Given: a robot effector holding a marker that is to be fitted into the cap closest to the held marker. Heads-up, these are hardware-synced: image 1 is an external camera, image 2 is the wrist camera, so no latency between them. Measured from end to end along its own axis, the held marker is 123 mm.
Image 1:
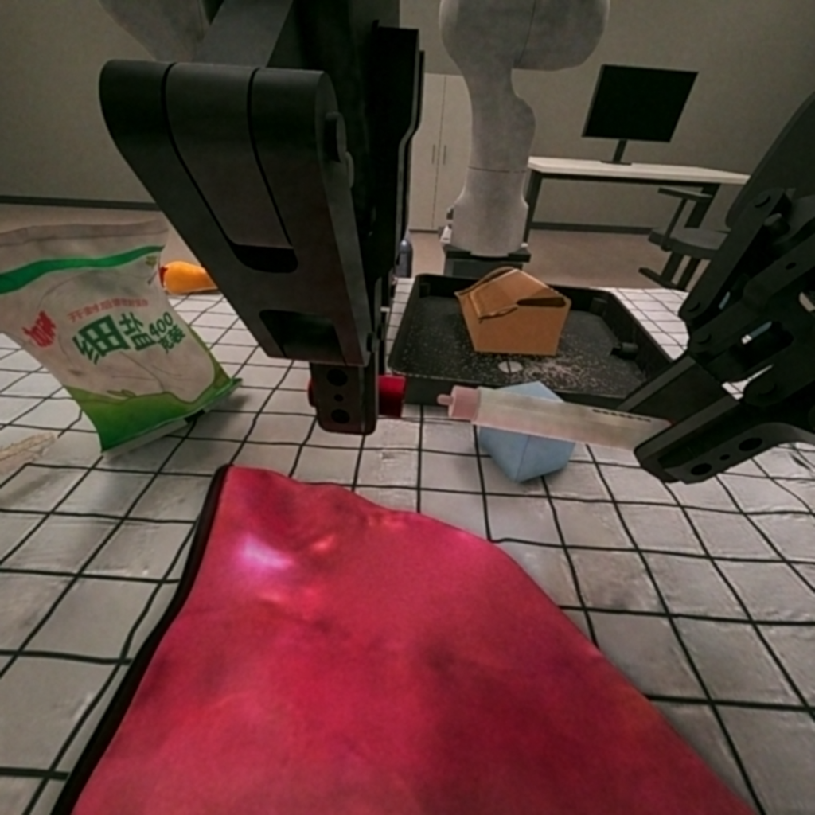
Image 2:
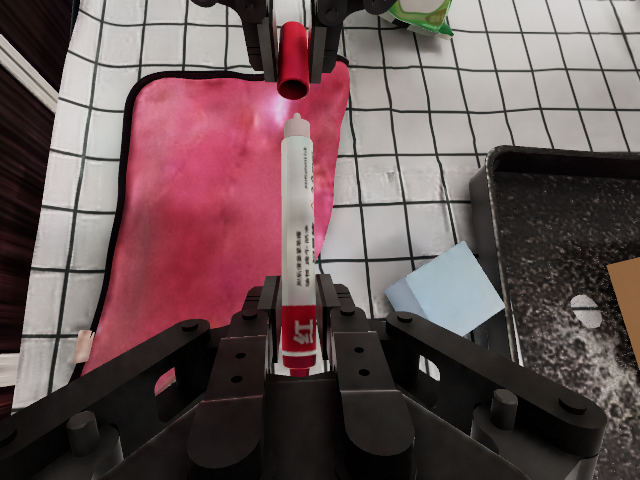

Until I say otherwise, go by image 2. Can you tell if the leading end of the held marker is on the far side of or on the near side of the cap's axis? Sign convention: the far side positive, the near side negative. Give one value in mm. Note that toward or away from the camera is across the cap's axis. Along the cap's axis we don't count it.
0.1

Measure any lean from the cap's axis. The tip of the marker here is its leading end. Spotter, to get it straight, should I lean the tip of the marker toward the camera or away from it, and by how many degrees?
Away from the camera, 6°

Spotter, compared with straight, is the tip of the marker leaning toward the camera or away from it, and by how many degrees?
Toward the camera, 6°

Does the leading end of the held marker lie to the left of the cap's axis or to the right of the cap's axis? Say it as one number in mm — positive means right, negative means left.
1.8

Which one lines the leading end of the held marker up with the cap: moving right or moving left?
Left
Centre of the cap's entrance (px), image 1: (403, 397)
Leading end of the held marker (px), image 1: (437, 398)
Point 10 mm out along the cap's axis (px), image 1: (428, 400)
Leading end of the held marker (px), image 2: (296, 113)
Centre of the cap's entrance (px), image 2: (293, 89)
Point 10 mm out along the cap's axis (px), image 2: (293, 107)
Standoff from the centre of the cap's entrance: 13.4 mm
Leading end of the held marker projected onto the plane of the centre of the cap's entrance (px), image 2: (296, 90)
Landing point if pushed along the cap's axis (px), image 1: (403, 395)

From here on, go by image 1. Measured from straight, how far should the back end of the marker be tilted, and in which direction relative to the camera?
4°, toward the camera

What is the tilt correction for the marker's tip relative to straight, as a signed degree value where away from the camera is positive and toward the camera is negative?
+4°

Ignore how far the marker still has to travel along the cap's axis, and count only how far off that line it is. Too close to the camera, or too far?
Too far.

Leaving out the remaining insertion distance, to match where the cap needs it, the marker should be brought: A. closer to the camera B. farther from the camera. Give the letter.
A
